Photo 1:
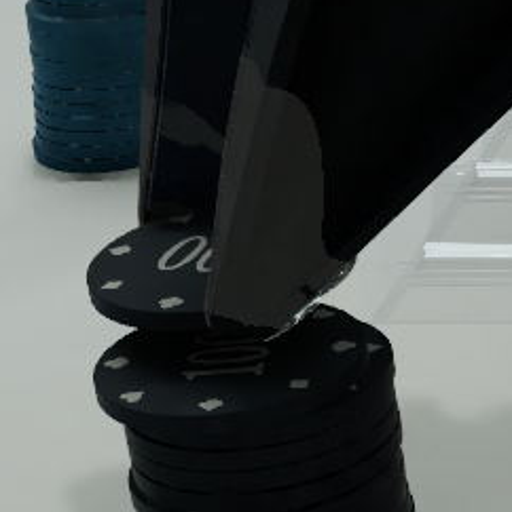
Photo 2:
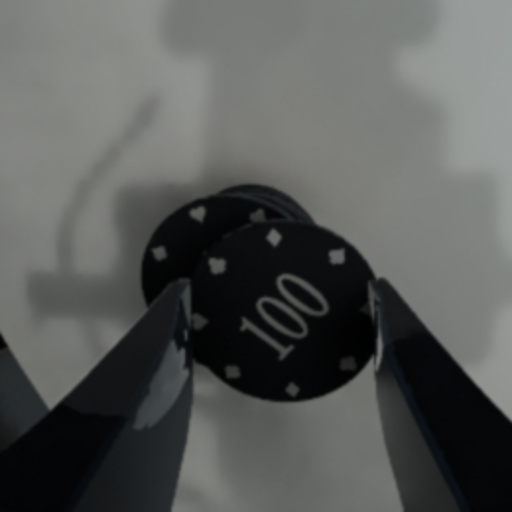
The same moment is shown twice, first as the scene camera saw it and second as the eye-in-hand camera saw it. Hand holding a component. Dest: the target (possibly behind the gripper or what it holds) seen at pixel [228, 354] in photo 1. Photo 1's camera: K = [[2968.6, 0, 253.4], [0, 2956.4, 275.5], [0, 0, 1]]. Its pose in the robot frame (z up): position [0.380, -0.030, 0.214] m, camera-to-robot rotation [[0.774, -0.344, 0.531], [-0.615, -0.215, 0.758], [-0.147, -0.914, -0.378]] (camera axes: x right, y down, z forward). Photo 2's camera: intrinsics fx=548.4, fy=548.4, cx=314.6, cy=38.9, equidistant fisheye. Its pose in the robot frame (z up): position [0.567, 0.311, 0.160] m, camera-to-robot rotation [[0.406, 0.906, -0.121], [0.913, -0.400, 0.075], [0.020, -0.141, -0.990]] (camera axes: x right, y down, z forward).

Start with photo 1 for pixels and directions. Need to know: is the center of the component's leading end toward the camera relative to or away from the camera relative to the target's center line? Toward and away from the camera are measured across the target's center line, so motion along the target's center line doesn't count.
Away
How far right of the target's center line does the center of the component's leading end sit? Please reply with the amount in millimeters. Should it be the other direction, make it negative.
1.1
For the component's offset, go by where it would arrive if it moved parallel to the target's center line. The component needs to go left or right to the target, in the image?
Left
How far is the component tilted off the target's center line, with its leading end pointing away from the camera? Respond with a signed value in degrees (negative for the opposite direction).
1
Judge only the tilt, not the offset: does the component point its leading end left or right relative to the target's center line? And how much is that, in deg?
Right, 1°
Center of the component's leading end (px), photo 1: (223, 273)
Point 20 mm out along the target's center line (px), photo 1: (206, 222)
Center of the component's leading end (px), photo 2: (284, 312)
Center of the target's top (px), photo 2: (229, 284)
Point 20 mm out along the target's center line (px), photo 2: (214, 317)
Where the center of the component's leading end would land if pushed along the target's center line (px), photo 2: (285, 300)
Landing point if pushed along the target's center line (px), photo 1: (230, 319)
